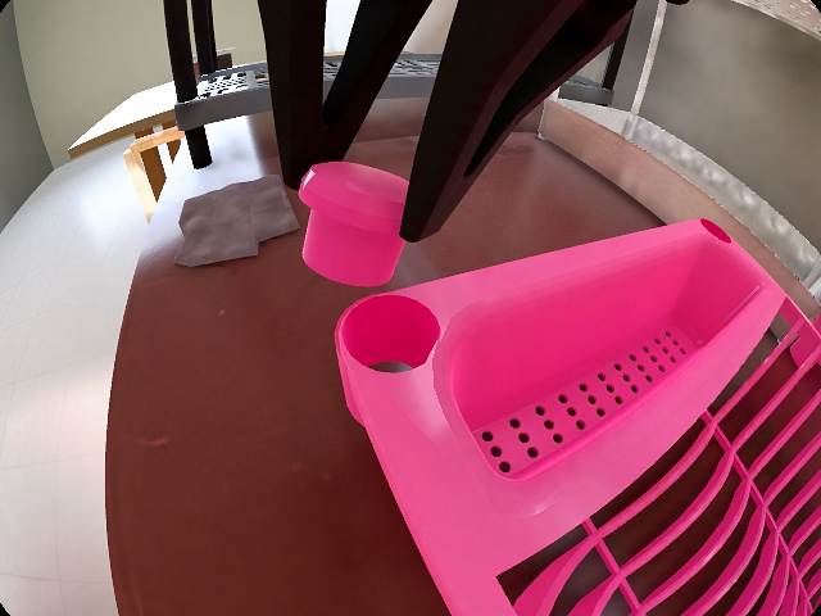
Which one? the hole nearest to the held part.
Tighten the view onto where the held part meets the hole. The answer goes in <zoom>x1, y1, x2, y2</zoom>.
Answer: <zoom>160, 130, 450, 420</zoom>
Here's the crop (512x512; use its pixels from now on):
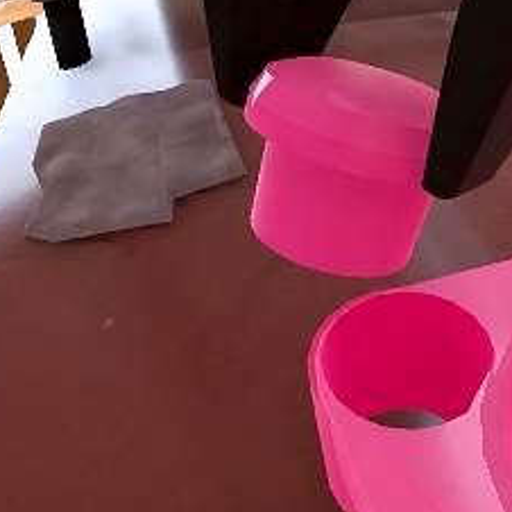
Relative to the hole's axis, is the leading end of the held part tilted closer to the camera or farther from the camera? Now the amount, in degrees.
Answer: closer, 15.2 deg
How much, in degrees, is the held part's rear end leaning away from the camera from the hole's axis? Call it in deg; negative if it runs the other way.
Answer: 15.2
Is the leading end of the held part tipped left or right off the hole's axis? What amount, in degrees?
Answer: left, 17.2 deg
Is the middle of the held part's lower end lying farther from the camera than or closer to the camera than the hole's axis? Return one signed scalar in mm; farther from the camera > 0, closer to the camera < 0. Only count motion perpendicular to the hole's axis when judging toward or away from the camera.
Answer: 11.4
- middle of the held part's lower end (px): (331, 233)
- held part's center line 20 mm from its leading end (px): (373, 92)
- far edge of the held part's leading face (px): (328, 201)
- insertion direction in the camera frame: [-0.06, 0.68, 0.73]
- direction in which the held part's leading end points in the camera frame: [-0.32, 0.82, 0.47]
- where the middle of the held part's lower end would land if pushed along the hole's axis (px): (336, 297)
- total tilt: 22.8 deg
